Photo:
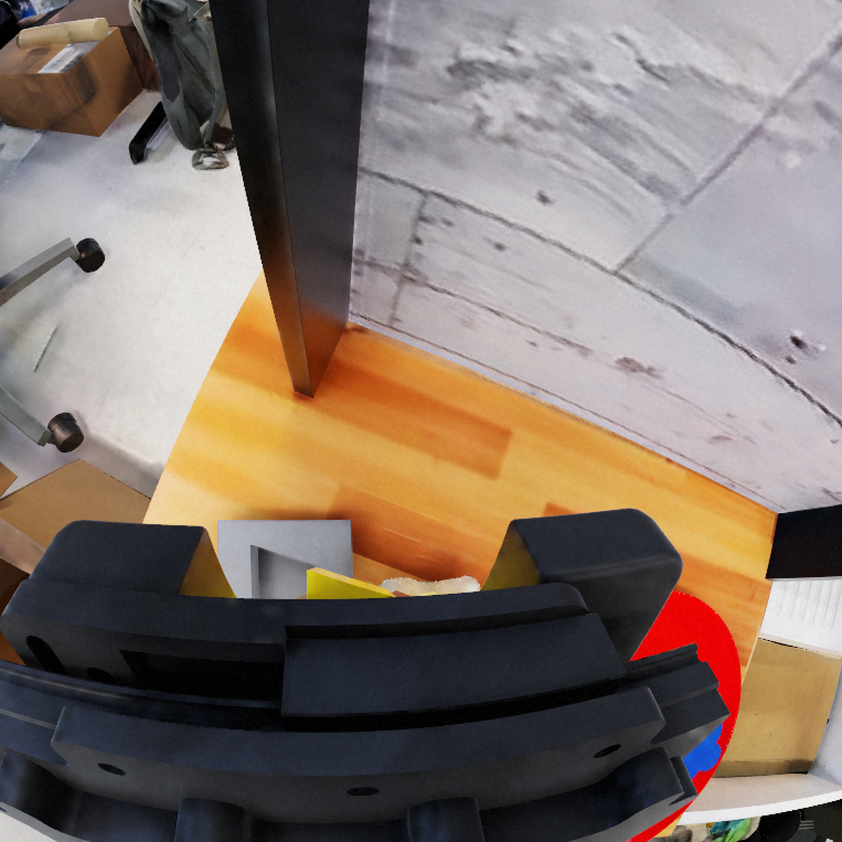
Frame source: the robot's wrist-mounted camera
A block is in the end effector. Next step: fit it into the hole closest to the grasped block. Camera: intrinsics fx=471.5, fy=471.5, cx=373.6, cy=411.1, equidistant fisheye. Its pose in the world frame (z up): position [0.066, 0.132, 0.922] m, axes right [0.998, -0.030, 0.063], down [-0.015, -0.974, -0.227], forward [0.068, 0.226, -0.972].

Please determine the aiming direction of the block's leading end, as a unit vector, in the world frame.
[0.01, -0.08, -1.00]
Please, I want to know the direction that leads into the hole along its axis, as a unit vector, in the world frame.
[0.00, 0.00, -1.00]
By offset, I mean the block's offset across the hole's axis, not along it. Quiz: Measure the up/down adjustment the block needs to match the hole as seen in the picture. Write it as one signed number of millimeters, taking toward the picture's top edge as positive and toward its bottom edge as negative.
+5 mm
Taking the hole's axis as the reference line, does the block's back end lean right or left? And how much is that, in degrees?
left, 1 degree
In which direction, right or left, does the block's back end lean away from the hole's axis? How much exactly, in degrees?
left, 1 degree
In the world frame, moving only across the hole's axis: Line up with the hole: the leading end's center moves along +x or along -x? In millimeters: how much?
-x, 29 mm
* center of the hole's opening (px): (286, 602)
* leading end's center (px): (353, 627)
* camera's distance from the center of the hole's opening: 21.4 cm
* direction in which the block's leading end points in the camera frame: [-0.05, 0.30, 0.95]
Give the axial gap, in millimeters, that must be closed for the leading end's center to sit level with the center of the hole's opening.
Can't tell exactly when looking along the axis: roughly 20 to 43 mm. A side view would help.
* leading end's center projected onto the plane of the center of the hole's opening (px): (351, 613)
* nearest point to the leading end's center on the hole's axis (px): (277, 614)
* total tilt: 5 degrees
